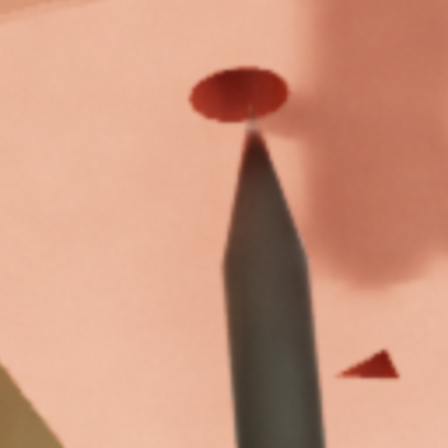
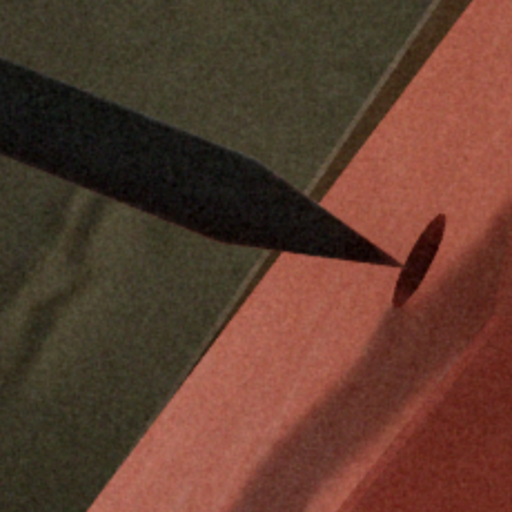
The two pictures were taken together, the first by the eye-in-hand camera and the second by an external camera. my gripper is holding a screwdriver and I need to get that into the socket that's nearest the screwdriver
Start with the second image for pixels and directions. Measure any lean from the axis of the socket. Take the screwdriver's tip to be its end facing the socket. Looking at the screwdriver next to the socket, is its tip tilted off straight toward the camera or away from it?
Its tip is tilted off toward the camera.
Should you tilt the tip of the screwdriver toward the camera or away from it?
away
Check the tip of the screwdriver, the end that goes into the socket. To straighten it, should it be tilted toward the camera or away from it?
Away from it
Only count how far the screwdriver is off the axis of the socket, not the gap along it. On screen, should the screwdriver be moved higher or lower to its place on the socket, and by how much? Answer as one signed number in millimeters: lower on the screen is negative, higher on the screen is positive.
+0.8 mm
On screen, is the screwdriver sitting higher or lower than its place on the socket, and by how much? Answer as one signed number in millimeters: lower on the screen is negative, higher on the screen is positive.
-0.8 mm
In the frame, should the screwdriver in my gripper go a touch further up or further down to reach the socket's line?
up
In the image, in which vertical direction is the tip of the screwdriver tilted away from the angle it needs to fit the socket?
Up
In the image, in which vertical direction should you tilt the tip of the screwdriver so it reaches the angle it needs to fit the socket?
Down
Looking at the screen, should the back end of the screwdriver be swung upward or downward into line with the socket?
upward
